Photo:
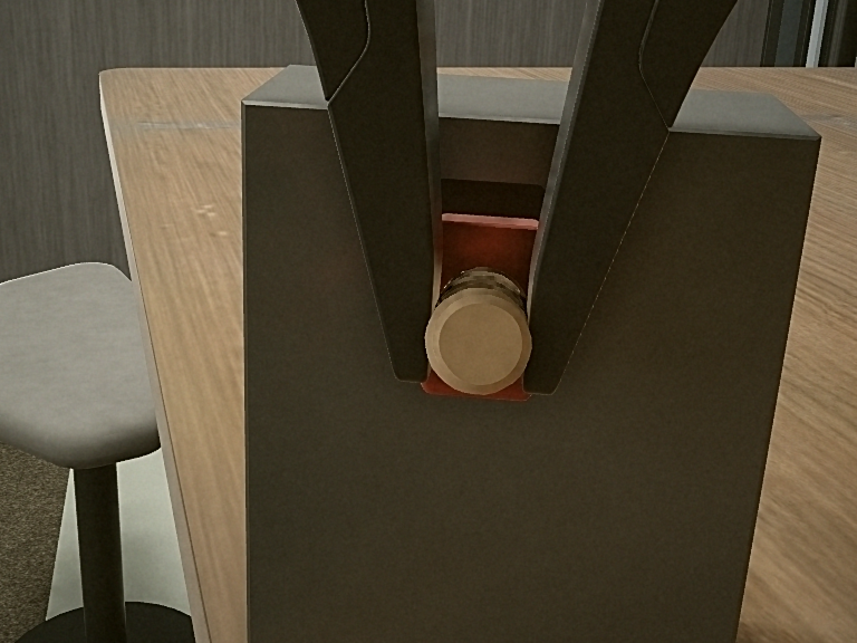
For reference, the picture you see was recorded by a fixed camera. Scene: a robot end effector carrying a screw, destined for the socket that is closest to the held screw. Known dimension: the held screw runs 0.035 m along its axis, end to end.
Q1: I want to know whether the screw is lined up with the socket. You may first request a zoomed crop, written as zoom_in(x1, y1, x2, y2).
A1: zoom_in(270, 130, 700, 560)
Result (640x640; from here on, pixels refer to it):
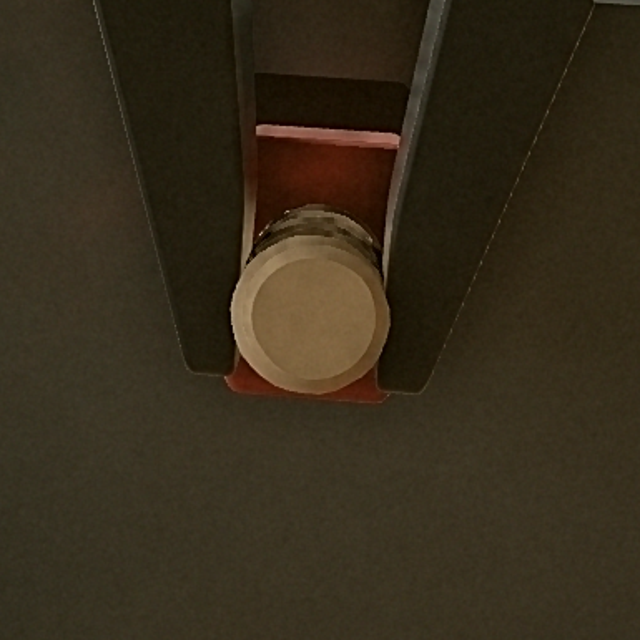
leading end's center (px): (319, 250)
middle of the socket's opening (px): (315, 211)
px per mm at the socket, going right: 10.1
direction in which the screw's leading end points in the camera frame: [0.07, -0.18, 0.98]
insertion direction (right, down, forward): [0.08, -0.35, 0.93]
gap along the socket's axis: 5 mm
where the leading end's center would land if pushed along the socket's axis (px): (320, 235)

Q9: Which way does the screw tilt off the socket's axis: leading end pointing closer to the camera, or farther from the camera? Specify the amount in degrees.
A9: farther, 10°

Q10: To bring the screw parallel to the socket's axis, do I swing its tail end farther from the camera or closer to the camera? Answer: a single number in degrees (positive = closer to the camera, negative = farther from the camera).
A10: -10

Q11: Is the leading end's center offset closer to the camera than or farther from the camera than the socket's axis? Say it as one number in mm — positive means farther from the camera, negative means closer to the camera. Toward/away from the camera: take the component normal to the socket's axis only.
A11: +2

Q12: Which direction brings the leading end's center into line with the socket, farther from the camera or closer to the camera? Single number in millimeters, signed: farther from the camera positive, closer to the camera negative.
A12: -2
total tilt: 11°
